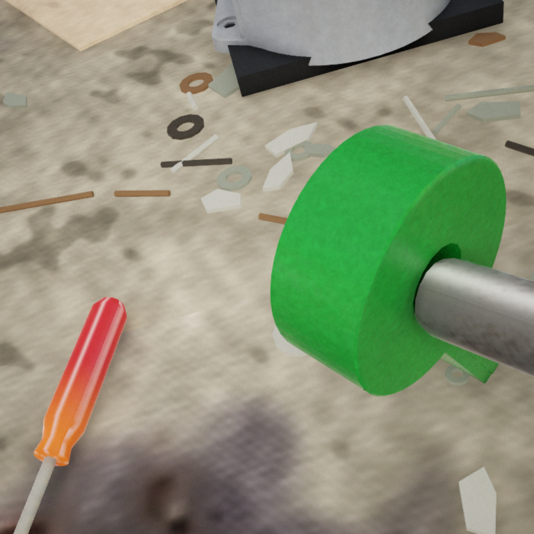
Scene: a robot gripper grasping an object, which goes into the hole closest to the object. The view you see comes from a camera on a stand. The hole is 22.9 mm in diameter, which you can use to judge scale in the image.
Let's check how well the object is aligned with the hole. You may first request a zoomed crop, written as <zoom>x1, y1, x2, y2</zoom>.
<zoom>320, 160, 530, 370</zoom>
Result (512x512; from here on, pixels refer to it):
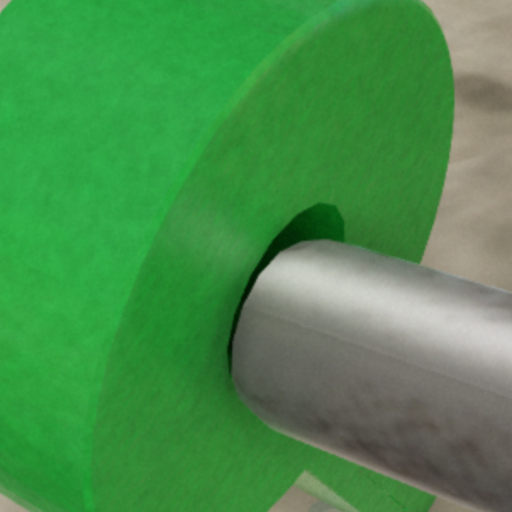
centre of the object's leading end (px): [286, 327]
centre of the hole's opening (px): [287, 297]

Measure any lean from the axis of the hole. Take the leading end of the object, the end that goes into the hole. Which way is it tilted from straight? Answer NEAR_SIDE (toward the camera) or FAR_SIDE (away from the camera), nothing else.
FAR_SIDE
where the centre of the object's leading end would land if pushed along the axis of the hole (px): [265, 317]
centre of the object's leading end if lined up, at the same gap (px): [308, 307]

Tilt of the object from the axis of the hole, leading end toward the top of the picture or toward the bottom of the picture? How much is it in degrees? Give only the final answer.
5.9° down

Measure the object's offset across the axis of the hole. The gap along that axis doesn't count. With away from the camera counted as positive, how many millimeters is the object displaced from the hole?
-3.2 mm

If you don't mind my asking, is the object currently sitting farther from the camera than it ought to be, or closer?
closer

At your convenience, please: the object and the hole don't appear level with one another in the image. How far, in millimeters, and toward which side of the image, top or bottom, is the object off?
Toward the bottom, 3.1 mm

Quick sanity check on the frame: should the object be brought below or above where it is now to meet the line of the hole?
Above
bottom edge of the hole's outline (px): [241, 390]
